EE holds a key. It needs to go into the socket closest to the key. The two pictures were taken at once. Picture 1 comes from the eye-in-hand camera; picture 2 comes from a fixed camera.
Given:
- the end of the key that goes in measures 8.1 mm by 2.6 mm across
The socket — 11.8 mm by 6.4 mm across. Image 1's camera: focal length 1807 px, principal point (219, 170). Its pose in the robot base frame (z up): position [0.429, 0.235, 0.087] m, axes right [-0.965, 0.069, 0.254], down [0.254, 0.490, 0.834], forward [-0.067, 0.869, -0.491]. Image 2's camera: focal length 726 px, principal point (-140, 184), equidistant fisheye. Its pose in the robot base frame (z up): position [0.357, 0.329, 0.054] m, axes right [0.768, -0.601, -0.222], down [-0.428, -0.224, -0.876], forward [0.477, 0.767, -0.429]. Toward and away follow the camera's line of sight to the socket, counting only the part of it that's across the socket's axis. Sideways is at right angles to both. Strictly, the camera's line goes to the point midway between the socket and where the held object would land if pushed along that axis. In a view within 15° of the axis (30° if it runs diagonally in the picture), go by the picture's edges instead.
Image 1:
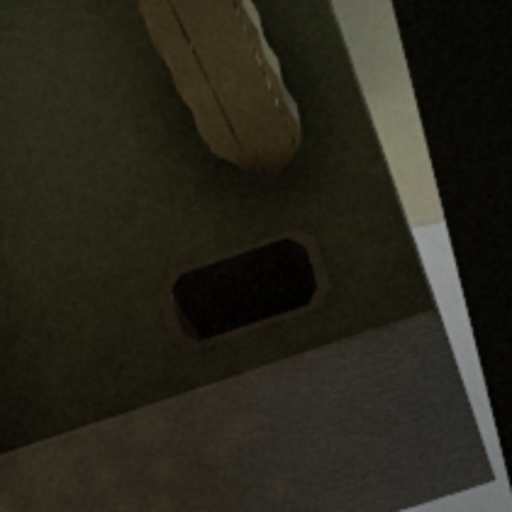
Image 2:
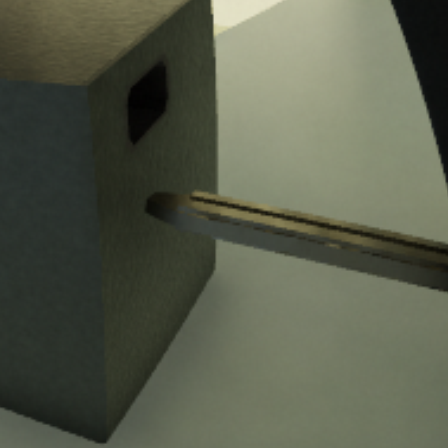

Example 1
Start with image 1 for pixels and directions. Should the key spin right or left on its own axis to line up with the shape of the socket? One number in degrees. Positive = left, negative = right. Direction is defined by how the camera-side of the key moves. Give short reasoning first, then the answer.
Across its leading end, its midline runs from (242, 166) to (294, 159)
Matched to the socket, that would run from (243, 171) to (293, 154)
So it's rolled about 14° left
Answer: -14
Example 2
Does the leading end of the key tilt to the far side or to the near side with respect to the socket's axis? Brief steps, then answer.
Leading end at (268, 163)
20 mm back along its center line: (208, 35)
If it were straight, that would be at (212, 42)
The difference has a component of 8.3 px to the far side
At about 11.28 px/mm, that's 8.3 / 11.28 = 0.7 mm
Its tail end leans asin(0.7 / 20) = 2° that way, so its leading end points to the near side
Answer: near side
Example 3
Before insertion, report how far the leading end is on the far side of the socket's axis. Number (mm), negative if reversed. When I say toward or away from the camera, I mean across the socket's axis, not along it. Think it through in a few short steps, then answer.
Image 1: leading end at (268, 163), socket at (243, 289)
Image 2: leading end at (150, 202), socket at (148, 100)
Let g be the gap along the axis, d the offset away from image 1's camera, and s the offset to the right in image 1
s ≈ 6.6 mm
In image 1 it looks 8.1 mm out along the axis: 0.44 g + 0.9 d - 0.05 s = 8.1
In image 2 it looks 1.3 mm out along the axis: 0.93 g + 0.19 d - 0.3 s = 1.3
Solving: g = 1.8 mm, d = 8.5 mm
Answer: 8.5
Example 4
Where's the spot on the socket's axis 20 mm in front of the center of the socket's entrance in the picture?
(183, 183)
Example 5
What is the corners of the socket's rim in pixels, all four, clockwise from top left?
(166, 279), (301, 233), (322, 300), (185, 346)
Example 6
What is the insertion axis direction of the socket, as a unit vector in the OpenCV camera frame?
[0.23, 0.44, 0.87]
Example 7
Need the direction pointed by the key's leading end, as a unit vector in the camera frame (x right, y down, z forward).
[0.24, 0.47, 0.85]
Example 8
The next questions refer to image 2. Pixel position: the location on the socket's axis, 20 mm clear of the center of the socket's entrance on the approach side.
(329, 122)
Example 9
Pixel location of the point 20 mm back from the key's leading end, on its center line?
(330, 240)
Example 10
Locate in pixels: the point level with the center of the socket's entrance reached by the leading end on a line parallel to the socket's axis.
(135, 199)
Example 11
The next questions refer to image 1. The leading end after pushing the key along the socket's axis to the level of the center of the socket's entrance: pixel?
(272, 172)
